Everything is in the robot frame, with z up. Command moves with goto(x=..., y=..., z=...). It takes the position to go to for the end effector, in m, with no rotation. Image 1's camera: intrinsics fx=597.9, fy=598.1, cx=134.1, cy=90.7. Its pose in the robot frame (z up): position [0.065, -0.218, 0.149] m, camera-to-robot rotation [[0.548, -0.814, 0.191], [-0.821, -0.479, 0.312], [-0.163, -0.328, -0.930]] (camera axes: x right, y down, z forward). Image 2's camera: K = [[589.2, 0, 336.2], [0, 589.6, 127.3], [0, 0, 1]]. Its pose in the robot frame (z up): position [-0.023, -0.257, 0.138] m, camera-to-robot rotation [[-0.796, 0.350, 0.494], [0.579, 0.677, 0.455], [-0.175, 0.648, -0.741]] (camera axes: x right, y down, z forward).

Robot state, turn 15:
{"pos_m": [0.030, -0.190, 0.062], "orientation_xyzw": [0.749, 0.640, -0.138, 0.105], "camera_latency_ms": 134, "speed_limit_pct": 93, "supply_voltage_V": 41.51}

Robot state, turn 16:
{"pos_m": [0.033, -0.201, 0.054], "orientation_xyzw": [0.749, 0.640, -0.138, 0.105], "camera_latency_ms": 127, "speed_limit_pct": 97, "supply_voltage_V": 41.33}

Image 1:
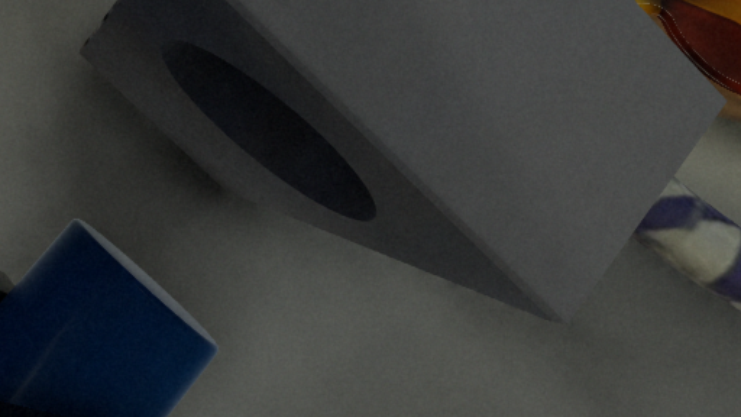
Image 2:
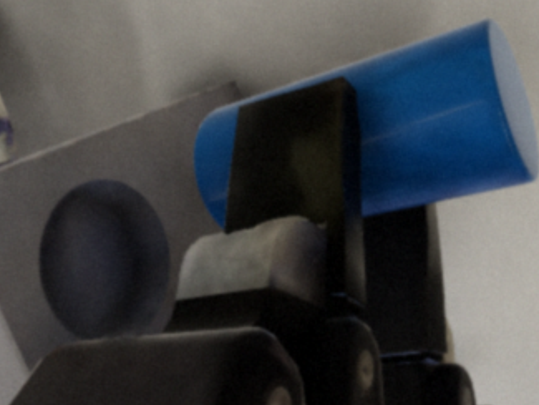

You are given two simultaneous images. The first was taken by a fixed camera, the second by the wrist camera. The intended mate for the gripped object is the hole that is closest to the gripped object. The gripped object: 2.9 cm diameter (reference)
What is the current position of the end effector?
[0.033, -0.201, 0.054]
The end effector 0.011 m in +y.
goto(x=0.033, y=-0.190, z=0.054)
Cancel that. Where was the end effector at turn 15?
[0.030, -0.190, 0.062]
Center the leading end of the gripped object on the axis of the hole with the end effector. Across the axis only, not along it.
goto(x=0.033, y=-0.202, z=0.073)
